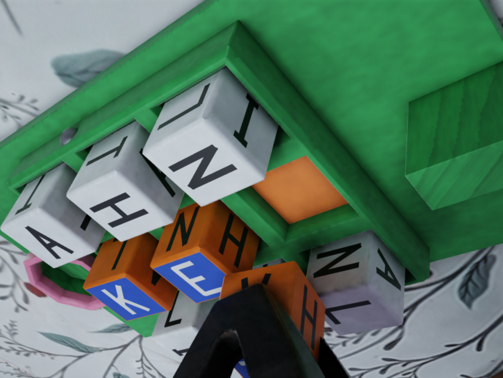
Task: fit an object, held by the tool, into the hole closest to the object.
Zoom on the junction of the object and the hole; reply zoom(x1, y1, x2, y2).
zoom(120, 78, 420, 378)
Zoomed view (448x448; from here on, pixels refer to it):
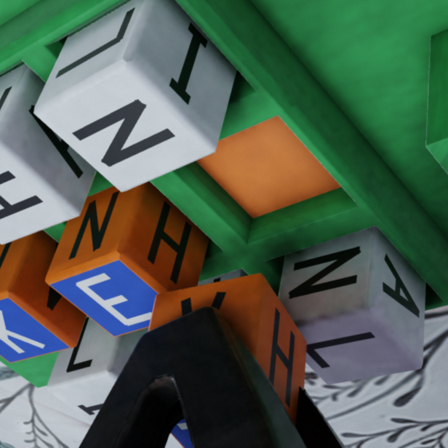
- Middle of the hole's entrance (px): (261, 185)
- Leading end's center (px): (232, 316)
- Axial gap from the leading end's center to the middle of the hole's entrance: 17.7 mm

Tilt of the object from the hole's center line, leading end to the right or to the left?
Left

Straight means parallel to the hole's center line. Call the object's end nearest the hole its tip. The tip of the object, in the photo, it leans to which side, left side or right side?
left

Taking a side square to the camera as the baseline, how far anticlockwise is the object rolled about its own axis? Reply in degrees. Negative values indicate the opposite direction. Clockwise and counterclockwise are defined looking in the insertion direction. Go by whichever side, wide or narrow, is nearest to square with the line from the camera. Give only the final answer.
30

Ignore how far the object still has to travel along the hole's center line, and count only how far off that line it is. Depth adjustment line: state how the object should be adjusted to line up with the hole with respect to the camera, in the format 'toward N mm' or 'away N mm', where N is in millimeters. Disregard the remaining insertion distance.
toward 14.1 mm

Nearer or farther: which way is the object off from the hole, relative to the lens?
Farther

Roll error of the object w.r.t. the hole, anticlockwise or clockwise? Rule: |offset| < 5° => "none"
Clockwise

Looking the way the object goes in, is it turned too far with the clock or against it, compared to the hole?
With it
